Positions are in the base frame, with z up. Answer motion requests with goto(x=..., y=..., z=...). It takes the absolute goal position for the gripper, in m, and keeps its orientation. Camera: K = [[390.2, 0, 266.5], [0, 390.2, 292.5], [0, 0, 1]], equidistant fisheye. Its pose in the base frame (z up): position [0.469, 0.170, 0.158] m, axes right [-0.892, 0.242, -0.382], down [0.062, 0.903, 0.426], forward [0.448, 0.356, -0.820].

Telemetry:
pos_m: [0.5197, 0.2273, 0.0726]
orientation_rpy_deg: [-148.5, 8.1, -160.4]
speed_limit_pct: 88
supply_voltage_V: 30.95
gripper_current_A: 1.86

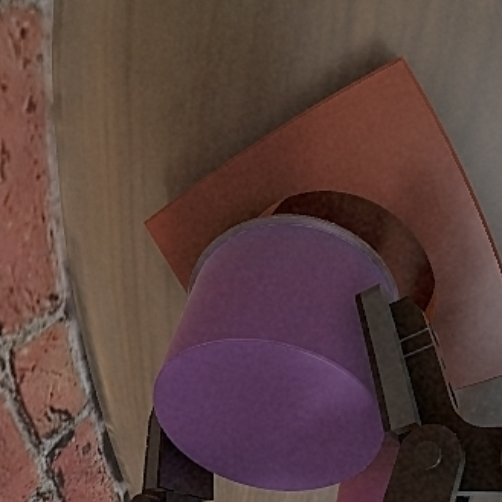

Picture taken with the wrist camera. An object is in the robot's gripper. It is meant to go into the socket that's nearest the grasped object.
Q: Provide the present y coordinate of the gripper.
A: 0.2273

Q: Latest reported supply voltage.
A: 30.95 V

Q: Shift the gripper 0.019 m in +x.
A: goto(x=0.5387, y=0.2273, z=0.0726)

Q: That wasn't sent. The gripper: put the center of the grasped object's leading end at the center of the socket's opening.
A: goto(x=0.5092, y=0.2268, z=0.0593)
